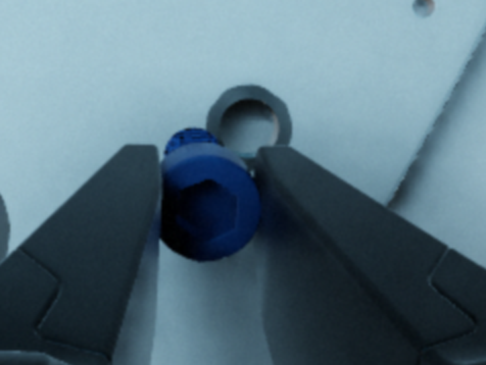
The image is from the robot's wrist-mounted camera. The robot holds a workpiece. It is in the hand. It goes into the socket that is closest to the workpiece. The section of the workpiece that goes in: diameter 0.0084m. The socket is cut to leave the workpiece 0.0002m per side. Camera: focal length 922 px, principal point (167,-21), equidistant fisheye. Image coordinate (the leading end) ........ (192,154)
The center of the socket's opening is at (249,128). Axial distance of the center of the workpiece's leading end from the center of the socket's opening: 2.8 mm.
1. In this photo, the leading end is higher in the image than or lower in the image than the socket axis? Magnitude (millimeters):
lower, 3.6 mm
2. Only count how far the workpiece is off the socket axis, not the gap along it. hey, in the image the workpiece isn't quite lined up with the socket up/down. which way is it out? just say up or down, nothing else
down
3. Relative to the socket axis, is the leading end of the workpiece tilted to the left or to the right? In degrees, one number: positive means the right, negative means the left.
-4
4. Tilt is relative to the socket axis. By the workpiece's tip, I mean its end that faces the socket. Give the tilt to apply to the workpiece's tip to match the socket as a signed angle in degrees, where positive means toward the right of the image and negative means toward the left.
+4°
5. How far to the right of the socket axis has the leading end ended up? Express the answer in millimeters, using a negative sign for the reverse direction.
-8.3
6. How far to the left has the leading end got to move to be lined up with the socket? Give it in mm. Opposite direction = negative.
-8.3
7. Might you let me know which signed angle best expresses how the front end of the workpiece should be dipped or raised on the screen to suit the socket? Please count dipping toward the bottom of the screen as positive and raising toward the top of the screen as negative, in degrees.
+7°
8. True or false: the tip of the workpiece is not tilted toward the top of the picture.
False
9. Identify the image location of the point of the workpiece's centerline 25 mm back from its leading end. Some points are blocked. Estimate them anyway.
(205,198)
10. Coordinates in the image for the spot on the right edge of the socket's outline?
(279,128)
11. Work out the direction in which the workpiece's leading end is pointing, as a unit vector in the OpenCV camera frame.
[-0.03, -0.02, 1.00]
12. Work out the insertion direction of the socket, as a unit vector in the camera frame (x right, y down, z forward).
[0.04, 0.10, 0.99]
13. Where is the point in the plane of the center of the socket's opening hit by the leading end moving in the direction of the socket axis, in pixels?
(192,153)
